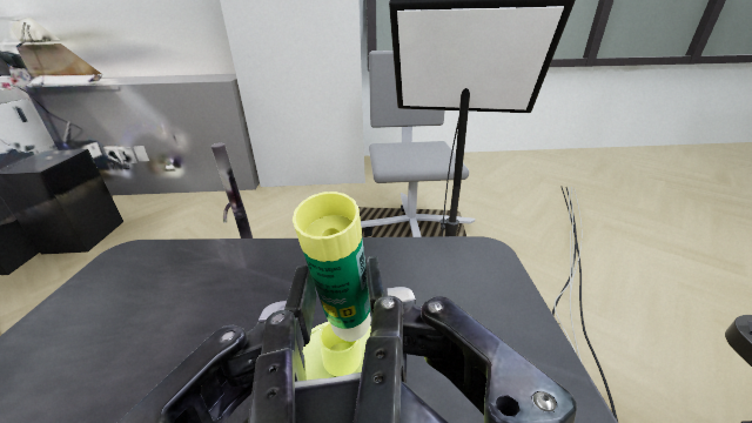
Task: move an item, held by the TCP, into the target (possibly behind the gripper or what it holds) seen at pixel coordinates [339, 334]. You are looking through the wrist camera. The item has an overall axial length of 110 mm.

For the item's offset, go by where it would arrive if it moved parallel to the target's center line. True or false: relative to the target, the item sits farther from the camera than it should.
False
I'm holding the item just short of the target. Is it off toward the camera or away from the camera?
It's off toward the camera.
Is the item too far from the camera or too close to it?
Too close to the camera, by 8.9 mm.
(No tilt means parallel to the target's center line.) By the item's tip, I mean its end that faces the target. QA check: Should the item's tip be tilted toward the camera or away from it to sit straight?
The tip should be tilted 14° toward the camera.
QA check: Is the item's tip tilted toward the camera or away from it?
The tip is tilted 14° away from the camera.
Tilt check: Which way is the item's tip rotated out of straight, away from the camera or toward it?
The tip is rotated 14° away from the camera.
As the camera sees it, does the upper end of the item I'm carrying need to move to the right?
Yes
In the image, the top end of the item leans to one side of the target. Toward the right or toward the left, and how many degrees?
Toward the left, 5°
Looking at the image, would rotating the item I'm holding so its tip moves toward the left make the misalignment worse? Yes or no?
No
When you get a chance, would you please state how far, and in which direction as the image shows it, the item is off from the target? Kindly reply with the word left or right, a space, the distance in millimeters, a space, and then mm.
right 9.1 mm
